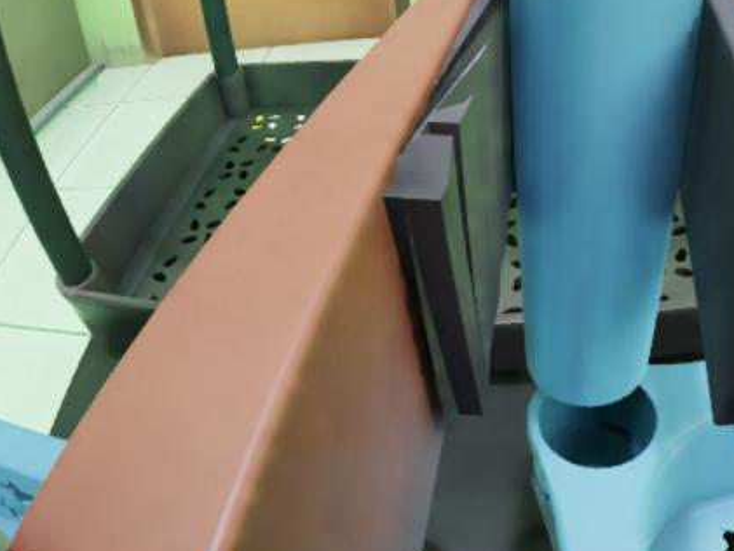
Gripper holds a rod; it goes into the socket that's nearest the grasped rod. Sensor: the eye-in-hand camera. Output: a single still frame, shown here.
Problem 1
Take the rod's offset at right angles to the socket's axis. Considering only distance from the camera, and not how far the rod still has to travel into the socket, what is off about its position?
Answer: It is too far from the camera
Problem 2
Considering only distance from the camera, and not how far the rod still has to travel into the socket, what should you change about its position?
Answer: Move it closer to the camera
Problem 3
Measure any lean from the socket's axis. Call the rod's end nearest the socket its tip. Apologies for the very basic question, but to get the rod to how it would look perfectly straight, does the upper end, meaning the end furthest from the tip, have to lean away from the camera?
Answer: No
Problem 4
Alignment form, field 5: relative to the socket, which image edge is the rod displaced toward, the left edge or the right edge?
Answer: Left edge
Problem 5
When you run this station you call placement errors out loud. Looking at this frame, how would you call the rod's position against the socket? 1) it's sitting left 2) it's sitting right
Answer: 1
